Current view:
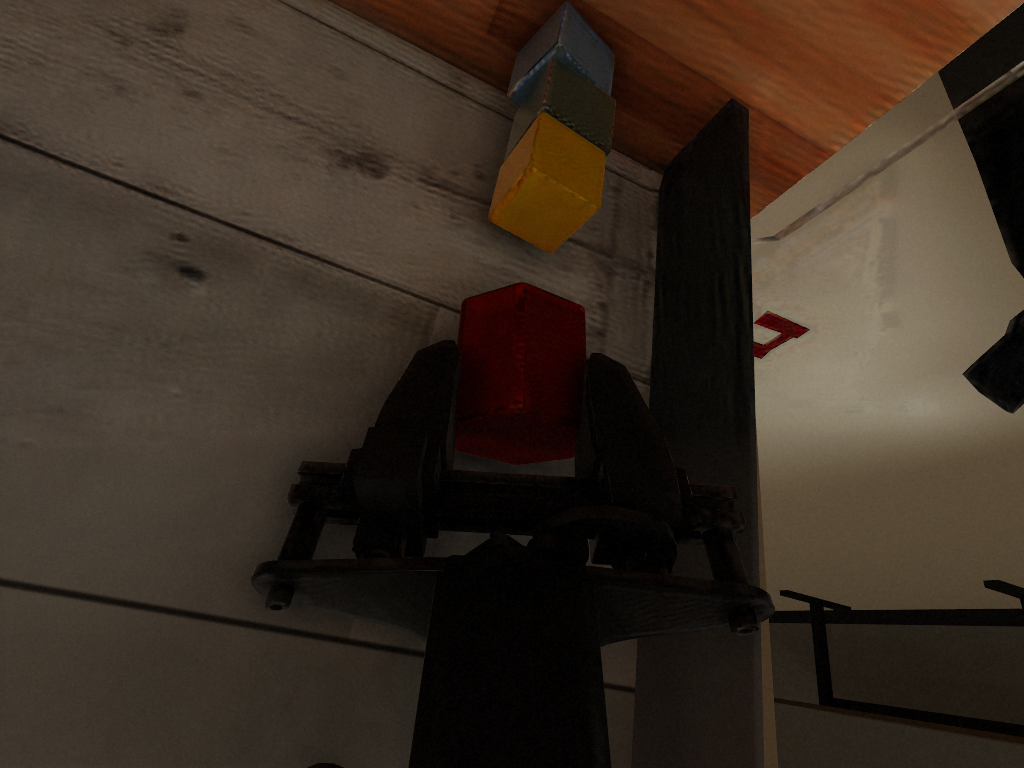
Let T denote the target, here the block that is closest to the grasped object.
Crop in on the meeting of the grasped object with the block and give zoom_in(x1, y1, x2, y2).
zoom_in(260, 90, 700, 530)
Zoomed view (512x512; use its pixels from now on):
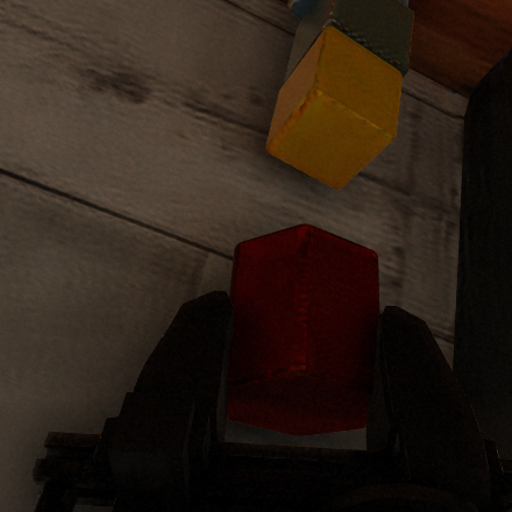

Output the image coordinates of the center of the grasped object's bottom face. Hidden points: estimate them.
x=304, y=270

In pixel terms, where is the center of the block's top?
x=327, y=146

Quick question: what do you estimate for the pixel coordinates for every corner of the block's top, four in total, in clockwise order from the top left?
x=312, y=90, x=395, y=139, x=339, y=193, x=264, y=152

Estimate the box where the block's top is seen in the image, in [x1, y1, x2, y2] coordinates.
[264, 90, 395, 193]

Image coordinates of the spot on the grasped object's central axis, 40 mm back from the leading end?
x=298, y=406

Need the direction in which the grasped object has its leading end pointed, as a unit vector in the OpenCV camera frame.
[0.04, -0.88, 0.47]

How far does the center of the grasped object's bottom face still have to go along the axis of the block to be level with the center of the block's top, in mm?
41.7 mm

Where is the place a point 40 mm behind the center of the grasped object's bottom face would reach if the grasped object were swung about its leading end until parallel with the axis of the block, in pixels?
x=280, y=404

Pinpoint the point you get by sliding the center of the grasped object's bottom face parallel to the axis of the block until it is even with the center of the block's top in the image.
x=324, y=158

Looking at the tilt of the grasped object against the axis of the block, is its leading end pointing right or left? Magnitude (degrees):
left, 6°

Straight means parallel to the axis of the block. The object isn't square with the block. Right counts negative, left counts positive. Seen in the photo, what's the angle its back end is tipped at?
-6°

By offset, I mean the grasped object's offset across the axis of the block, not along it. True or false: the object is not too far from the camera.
False

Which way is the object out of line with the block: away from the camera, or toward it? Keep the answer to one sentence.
It is out of line away from the camera.
